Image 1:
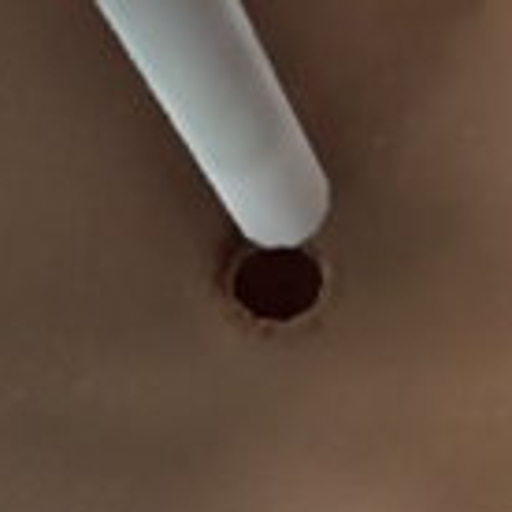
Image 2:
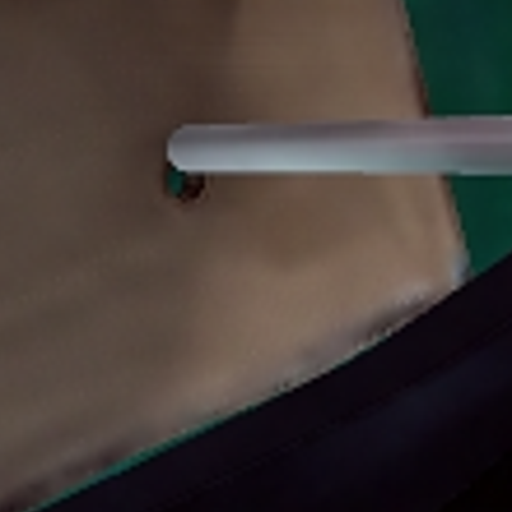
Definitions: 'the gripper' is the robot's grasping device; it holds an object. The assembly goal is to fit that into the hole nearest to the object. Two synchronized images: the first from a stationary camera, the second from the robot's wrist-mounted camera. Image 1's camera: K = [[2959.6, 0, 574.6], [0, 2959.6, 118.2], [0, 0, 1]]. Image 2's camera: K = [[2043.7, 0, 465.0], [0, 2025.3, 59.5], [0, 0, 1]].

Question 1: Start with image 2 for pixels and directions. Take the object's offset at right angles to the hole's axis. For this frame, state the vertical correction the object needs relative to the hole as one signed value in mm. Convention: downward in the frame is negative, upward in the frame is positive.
-3.3 mm
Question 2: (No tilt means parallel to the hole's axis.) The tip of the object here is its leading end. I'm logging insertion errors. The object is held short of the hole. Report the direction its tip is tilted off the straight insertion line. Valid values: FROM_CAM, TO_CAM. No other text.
FROM_CAM
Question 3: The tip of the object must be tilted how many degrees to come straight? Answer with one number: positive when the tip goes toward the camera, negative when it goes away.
+7°
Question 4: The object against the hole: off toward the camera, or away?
toward the camera
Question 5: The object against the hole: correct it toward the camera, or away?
away
